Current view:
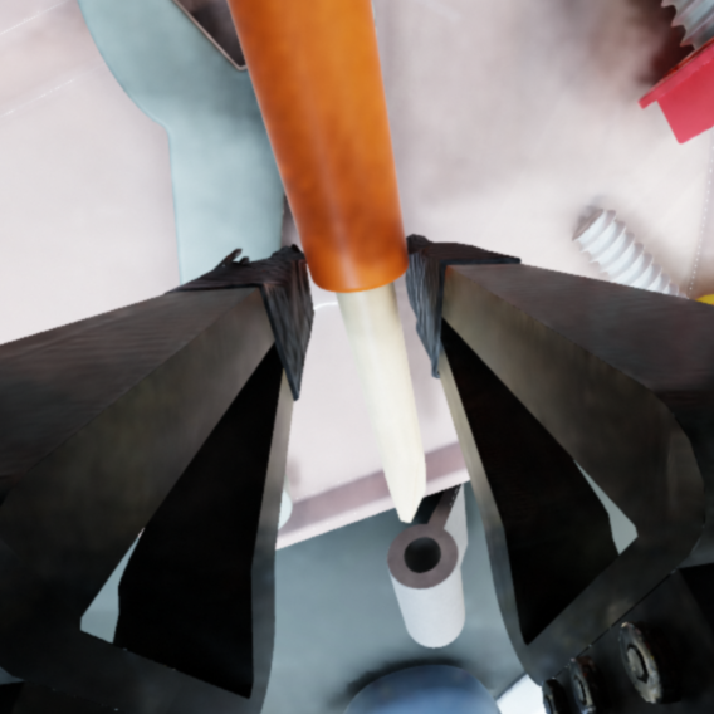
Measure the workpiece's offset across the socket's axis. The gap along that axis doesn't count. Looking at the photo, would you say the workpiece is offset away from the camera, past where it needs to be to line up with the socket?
Yes
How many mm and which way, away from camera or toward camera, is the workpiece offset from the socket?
2.7 mm away from the camera.
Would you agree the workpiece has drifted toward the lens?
No
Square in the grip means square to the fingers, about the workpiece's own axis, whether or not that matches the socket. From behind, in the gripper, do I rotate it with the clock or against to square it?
against
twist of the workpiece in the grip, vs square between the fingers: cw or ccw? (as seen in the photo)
cw
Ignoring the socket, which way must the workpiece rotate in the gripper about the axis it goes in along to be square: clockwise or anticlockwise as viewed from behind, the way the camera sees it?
anticlockwise
